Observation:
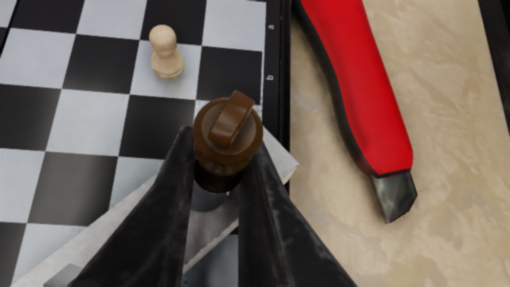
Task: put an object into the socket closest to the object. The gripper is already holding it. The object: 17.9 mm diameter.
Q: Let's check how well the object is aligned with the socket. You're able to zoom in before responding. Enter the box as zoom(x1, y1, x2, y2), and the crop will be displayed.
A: zoom(120, 30, 300, 210)
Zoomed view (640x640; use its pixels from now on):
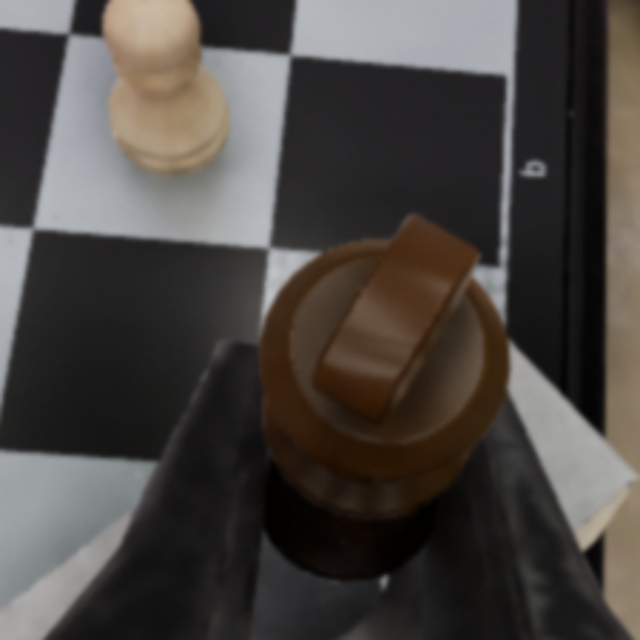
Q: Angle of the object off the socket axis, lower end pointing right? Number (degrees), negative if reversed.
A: -3
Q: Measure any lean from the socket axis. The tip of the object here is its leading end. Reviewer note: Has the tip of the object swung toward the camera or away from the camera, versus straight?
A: The tip has swung 5° away from the camera.
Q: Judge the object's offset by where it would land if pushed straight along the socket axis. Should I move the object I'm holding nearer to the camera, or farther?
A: I should move it nearer.
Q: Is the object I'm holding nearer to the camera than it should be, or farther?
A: It's farther than it should be.
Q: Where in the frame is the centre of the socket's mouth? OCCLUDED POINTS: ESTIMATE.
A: [295, 555]
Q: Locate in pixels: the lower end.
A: [347, 496]
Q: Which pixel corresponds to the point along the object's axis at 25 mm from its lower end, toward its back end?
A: [365, 429]
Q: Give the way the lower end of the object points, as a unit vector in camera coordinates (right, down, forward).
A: [-0.15, 0.28, 0.95]
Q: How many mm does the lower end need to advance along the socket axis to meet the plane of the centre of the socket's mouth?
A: Unclear when looking along the axis: probably 2 to 17 mm. A look from the side would settle it.
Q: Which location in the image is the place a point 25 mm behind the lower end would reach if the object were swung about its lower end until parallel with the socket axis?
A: [350, 406]
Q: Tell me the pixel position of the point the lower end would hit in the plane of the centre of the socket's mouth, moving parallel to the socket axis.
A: [346, 526]
